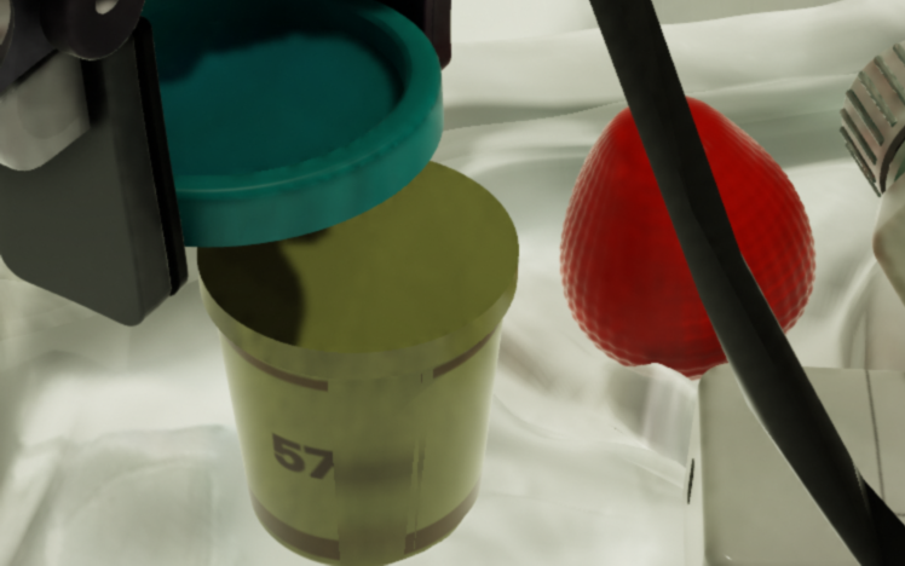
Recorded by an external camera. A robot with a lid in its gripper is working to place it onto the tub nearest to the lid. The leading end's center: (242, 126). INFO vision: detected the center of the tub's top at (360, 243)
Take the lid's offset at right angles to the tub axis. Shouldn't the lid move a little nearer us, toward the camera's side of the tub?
No
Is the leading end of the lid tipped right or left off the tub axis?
Right
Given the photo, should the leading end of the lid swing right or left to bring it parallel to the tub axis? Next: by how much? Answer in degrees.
Left, 3 degrees
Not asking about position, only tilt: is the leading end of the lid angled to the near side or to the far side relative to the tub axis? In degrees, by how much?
Near side, 2 degrees
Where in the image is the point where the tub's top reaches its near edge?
(369, 352)
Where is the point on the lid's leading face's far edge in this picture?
(243, 27)
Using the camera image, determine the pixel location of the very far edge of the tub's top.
(352, 149)
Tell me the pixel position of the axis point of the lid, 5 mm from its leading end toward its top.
(237, 92)
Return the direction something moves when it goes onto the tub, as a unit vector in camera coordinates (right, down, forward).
[-0.08, 0.80, 0.60]
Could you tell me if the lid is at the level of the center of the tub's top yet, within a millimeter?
No
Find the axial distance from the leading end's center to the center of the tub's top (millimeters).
31 mm
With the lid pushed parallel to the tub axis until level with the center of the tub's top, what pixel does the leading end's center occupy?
(256, 310)
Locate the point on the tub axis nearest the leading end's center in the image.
(356, 64)
